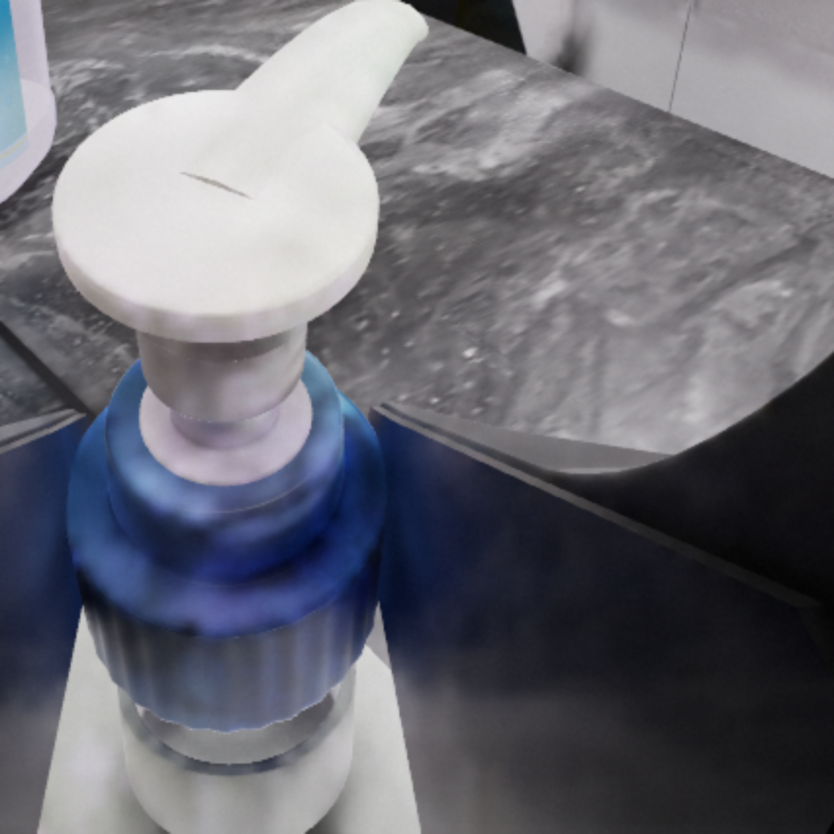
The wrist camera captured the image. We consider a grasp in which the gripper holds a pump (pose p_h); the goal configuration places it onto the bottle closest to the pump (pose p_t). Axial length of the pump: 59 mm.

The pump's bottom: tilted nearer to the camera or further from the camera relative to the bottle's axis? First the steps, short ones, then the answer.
If it were straight, the pump would be seen about 42° from end-on
It's seen about 28° from end-on
Its back end leans 42 - 28 = 14° nearer to the camera, so its bottom points further from the camera
Answer: further
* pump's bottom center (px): (234, 589)
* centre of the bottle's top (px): (237, 666)
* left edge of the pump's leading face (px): (87, 599)
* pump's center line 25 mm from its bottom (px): (229, 452)
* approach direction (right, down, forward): [-0.03, 0.87, 0.50]
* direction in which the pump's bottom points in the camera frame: [-0.05, 0.72, 0.69]
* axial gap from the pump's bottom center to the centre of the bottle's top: 12.8 mm
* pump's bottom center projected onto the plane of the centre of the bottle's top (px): (237, 669)
